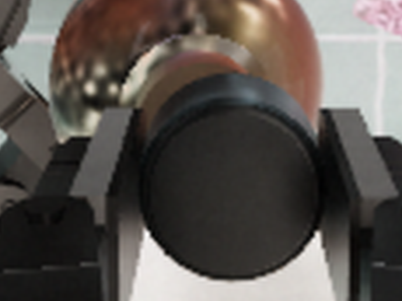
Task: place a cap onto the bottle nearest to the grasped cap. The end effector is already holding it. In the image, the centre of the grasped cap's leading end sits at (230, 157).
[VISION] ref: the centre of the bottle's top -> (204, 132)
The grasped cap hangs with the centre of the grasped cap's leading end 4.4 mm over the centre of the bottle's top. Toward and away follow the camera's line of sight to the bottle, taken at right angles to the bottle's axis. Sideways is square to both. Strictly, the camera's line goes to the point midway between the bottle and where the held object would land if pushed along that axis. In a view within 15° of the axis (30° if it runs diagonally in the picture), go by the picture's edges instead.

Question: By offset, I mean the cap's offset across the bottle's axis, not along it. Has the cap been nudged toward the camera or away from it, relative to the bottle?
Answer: Away from it
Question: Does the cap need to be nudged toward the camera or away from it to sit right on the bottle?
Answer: Toward it
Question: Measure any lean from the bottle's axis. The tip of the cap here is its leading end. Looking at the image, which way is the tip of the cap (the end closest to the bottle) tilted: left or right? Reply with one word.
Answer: right
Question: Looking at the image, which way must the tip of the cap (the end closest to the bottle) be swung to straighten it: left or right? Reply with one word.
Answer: left
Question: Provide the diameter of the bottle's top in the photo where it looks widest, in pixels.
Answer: 140 px
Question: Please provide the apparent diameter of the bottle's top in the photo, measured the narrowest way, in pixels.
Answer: 136 px
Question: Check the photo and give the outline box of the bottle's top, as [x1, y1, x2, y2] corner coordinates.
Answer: [134, 62, 273, 201]
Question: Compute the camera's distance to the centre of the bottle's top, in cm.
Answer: 16.4 cm
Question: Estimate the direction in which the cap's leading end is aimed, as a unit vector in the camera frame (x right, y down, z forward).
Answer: [0.01, -0.10, 1.00]
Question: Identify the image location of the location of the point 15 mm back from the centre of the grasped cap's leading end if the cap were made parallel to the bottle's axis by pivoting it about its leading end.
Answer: (241, 184)
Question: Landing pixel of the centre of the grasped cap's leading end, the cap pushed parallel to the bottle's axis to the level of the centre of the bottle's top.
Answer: (227, 150)
